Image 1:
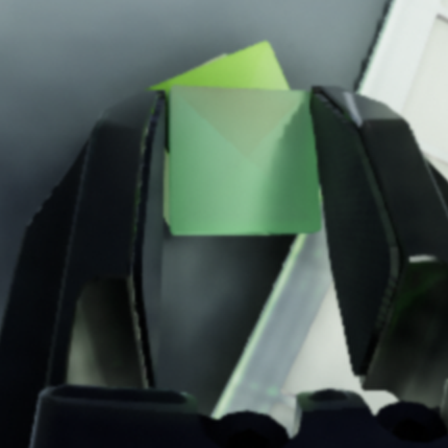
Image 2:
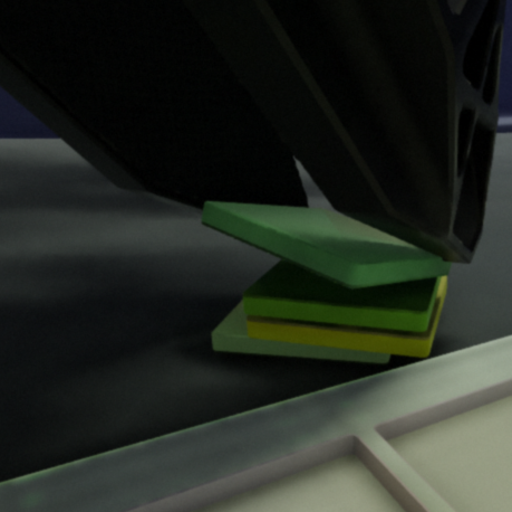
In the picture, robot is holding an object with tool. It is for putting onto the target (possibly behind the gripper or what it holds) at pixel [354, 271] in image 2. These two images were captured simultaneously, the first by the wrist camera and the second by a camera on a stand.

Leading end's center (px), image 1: [242, 162]
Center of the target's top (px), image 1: [233, 127]
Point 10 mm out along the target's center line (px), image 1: [239, 122]
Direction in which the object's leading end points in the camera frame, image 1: [-0.20, 0.36, 0.91]
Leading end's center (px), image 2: [332, 251]
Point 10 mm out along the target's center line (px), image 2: [354, 209]
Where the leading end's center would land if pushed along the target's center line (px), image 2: [332, 284]
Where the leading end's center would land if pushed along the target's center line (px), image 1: [238, 163]

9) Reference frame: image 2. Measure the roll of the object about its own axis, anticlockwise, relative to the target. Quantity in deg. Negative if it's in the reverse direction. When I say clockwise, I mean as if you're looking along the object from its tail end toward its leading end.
-23.2

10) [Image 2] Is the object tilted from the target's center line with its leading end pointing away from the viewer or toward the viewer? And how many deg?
Toward, 5.4°

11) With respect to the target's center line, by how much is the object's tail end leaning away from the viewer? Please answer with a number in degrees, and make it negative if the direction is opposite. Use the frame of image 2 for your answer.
5.4

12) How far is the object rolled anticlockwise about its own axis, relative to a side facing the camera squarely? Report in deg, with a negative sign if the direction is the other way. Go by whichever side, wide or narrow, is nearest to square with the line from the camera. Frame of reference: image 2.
-35.5

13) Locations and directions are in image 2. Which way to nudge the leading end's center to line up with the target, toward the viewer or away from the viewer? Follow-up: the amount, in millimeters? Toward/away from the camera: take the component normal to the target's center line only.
Away, 6.0 mm

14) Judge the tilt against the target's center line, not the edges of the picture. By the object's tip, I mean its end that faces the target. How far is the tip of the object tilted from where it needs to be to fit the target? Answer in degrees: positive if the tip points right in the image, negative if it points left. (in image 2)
-13.5°

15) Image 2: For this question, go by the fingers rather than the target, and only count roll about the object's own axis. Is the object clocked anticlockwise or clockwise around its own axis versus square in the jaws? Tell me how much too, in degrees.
Anticlockwise, 2.1°
